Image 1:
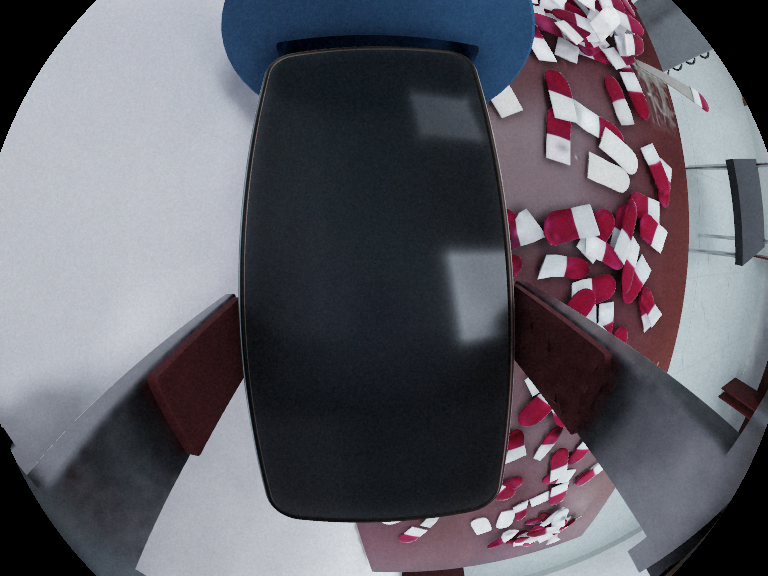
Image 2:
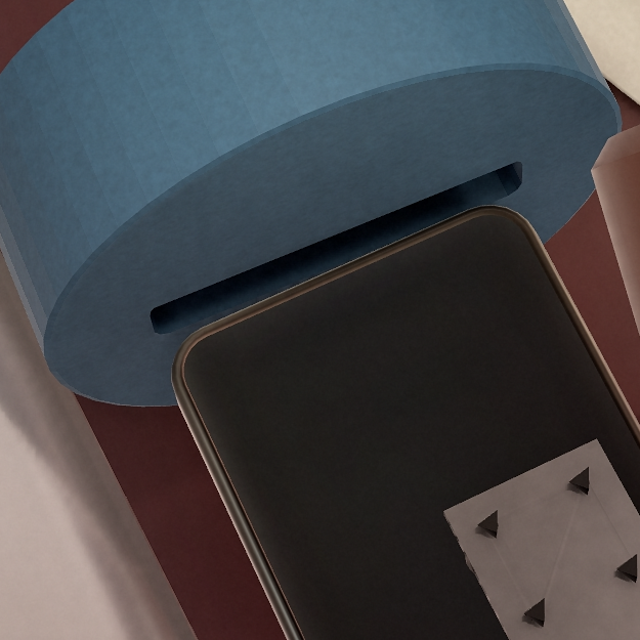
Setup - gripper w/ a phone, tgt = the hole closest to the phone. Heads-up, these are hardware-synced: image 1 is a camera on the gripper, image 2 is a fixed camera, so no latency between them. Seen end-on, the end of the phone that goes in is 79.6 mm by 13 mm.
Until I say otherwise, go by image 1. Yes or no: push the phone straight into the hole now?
No. Shift the phone 3 mm to the right. Then push it straight in.
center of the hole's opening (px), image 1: [377, 48]
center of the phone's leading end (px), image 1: [370, 55]
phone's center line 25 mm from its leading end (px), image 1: [371, 98]
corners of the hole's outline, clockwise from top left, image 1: [274, 43], [480, 46], [470, 70], [283, 67]
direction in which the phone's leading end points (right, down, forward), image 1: [-0.03, -1.00, 0.04]
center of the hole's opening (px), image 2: [338, 249]
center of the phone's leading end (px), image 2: [336, 275]
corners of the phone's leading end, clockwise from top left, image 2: [176, 334], [491, 195], [490, 219], [182, 355]
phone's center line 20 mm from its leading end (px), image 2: [378, 359]
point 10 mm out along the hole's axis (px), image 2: [357, 290]
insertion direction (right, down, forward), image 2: [-0.38, -0.84, 0.39]
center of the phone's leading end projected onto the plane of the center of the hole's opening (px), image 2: [326, 253]
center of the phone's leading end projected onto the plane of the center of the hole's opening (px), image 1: [370, 47]
